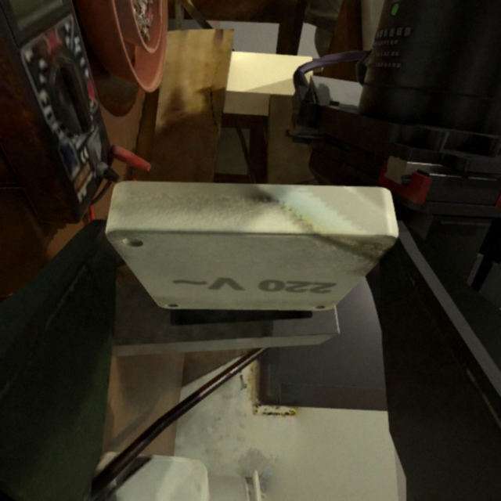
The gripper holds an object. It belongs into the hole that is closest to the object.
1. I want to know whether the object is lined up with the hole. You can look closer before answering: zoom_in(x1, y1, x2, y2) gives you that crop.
zoom_in(90, 110, 400, 420)
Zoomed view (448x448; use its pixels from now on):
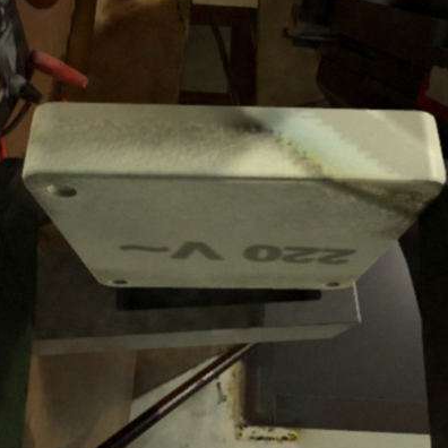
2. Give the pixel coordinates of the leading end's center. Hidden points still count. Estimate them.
x=226, y=266
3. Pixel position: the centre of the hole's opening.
x=218, y=283
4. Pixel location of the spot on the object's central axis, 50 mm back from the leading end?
x=232, y=204
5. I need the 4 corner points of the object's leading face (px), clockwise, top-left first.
x=110, y=242, x=339, y=245, x=344, y=290, x=106, y=287
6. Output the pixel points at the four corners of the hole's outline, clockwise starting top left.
x=116, y=267, x=316, y=257, x=321, y=299, x=115, y=311
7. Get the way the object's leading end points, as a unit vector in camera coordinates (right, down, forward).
[-0.04, 0.41, 0.91]
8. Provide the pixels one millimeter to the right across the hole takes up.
2.5
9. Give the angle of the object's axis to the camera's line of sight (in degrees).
17°
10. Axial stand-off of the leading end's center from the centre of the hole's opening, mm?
Hard to tell when looking along the axis: probably 24 to 46 mm. A side view would help.
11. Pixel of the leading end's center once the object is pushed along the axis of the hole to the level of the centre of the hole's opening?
x=223, y=291
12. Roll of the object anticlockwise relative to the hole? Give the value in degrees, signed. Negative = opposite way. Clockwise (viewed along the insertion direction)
-4
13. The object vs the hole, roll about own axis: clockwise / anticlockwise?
clockwise
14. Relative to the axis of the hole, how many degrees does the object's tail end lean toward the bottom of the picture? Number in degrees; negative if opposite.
-3
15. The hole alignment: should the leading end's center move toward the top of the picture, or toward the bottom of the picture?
up
